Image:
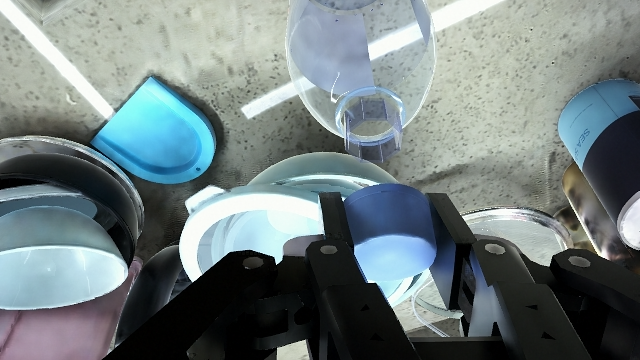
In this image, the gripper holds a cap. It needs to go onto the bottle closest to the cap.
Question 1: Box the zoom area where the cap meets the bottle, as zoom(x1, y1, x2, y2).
zoom(220, 30, 490, 300)
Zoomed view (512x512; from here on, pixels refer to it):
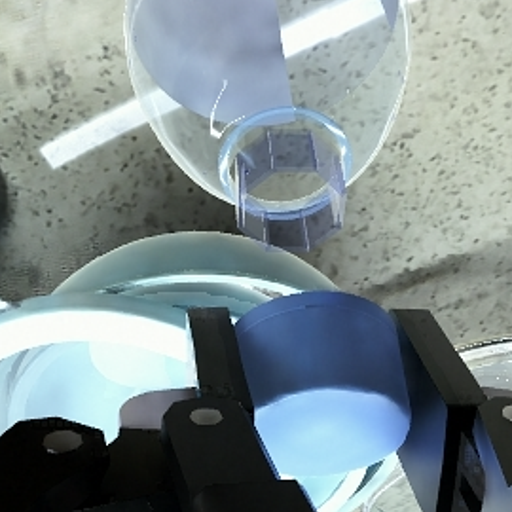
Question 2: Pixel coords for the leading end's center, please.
x=310, y=344
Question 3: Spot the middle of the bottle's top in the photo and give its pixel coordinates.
x=291, y=210
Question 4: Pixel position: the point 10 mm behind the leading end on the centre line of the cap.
x=316, y=392
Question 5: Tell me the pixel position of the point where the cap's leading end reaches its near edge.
x=302, y=291
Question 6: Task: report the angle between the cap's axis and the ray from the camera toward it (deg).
55
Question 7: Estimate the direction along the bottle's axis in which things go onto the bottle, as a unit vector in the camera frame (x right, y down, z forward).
[-0.01, -0.66, 0.76]
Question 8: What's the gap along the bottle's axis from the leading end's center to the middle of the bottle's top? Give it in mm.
47.7 mm
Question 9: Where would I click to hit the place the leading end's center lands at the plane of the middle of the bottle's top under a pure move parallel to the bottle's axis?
x=287, y=186
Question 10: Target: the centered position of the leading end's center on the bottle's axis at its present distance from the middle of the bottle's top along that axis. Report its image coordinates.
x=314, y=370
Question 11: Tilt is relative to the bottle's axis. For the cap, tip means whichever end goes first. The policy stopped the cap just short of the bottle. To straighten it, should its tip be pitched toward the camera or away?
Its tip should be pitched away from the camera.
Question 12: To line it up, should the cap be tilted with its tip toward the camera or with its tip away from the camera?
Tilt it 10° with its tip away from the camera.
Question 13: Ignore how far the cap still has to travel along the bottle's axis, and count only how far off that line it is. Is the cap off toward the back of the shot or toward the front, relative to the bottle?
Toward the front
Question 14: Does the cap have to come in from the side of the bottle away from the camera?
No
